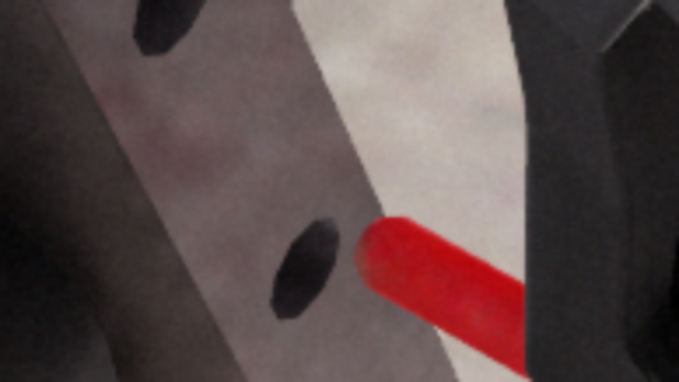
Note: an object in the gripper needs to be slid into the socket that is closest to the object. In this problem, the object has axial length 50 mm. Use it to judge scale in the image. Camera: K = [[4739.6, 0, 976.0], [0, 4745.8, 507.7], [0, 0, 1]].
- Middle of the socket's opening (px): [305, 269]
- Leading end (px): [367, 241]
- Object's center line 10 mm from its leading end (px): [468, 298]
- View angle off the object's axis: 62°
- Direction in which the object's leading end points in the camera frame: [-0.82, -0.46, 0.35]
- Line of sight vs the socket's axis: 64°

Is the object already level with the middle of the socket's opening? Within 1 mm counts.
No
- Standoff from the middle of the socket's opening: 7.9 mm
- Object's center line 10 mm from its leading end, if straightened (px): [473, 294]
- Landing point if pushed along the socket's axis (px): [285, 198]

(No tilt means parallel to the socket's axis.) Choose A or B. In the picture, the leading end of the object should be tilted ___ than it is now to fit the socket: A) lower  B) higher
A

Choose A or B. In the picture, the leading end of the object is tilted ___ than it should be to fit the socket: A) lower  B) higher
B

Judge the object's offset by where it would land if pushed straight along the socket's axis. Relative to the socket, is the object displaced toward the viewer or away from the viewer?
Toward the viewer
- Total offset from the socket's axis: 9.8 mm
